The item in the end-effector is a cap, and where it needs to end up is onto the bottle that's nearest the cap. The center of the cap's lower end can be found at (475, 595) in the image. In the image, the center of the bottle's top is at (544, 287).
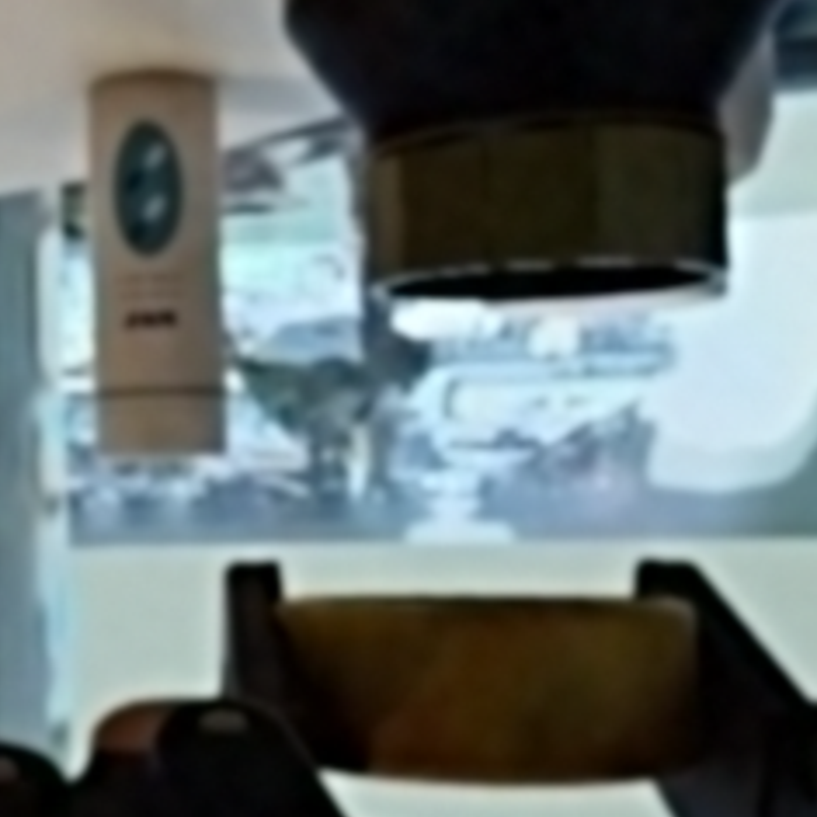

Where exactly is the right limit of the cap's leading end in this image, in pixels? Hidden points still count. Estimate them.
(693, 599)
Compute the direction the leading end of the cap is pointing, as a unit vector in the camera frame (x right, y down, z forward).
[0.01, -0.99, 0.15]
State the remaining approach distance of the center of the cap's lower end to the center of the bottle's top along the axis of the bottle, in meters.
0.031 m
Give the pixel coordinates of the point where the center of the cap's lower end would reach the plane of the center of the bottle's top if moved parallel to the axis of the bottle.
(461, 291)
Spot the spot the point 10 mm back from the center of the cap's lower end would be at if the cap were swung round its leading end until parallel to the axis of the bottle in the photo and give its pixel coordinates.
(479, 694)
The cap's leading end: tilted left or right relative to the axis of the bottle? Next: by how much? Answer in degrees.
0.9° right
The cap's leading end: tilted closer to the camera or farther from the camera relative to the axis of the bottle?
farther
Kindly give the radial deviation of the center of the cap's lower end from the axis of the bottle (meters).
0.008
